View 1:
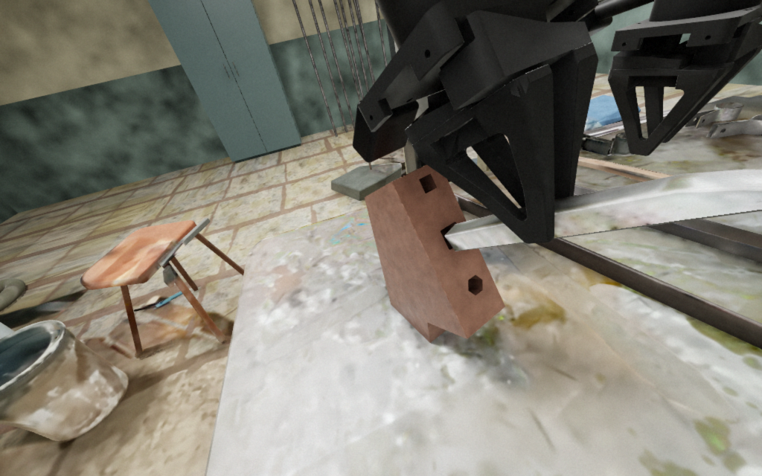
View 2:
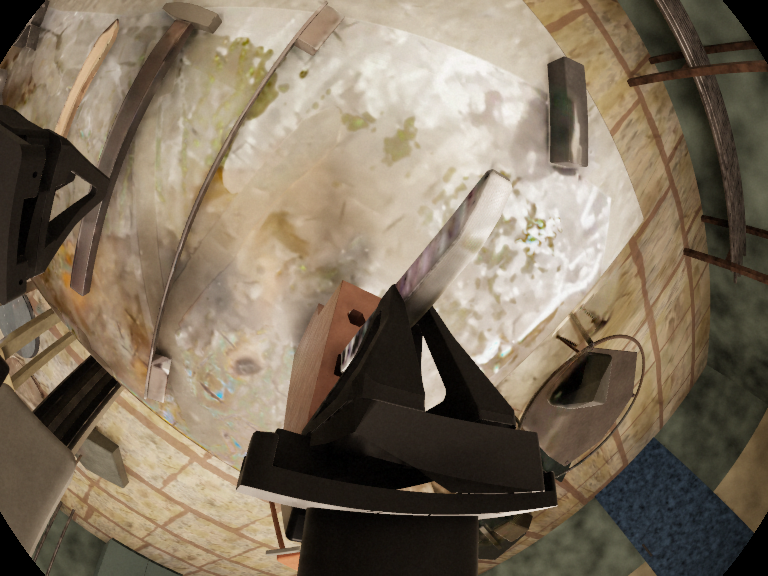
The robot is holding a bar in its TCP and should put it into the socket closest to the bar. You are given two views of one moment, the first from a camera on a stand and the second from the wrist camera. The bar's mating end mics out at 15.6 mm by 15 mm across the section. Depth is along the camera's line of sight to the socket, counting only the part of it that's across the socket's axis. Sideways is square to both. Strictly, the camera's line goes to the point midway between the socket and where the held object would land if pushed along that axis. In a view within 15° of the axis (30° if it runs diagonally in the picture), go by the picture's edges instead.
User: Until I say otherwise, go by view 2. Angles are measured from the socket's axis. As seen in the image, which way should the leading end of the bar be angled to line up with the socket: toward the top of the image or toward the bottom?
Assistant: top

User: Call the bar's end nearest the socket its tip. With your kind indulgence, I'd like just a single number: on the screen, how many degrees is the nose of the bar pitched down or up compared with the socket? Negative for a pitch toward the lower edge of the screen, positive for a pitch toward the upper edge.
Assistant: -3°

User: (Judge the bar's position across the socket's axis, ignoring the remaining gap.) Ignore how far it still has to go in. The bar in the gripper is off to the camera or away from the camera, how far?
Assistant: Away from the camera, 1.8 mm.

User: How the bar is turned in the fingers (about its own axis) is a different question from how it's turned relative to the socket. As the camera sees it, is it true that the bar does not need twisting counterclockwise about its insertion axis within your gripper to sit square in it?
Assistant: Yes

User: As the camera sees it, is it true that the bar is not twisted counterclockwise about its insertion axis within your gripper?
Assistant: No

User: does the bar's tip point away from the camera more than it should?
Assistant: yes

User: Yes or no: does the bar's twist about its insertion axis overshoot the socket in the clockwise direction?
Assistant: No
